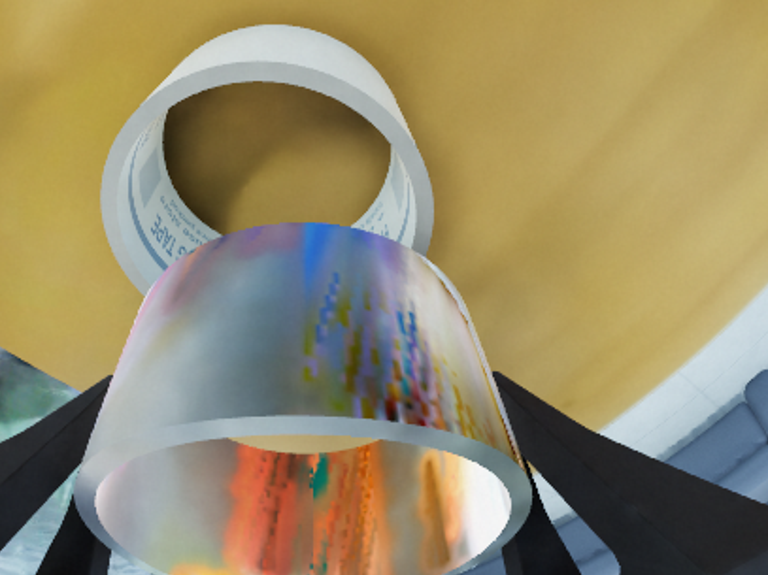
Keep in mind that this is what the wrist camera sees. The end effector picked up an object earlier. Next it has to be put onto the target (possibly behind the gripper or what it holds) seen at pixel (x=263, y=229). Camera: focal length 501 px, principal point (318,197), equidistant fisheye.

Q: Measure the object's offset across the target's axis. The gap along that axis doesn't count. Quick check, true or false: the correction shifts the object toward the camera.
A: True

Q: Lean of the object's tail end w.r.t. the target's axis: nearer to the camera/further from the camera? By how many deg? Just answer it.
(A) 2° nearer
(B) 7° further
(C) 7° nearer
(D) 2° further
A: A

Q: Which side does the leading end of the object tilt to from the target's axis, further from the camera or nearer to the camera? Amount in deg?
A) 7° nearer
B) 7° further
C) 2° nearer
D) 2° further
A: D

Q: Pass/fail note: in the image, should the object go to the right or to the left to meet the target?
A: To the left

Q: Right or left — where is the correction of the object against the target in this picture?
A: Left

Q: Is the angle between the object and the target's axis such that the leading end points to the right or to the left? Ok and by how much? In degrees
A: 0°
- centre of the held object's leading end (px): (303,369)
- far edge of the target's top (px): (258,348)
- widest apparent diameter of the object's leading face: 337 px
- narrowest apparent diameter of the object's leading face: 237 px
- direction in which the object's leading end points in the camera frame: [-0.02, -0.46, 0.89]
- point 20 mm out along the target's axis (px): (255,280)

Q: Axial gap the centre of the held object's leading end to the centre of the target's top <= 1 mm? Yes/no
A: no
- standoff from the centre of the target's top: 22 mm
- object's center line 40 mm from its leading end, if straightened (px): (301,518)
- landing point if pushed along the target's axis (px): (304,309)
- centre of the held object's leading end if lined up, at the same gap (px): (254,287)
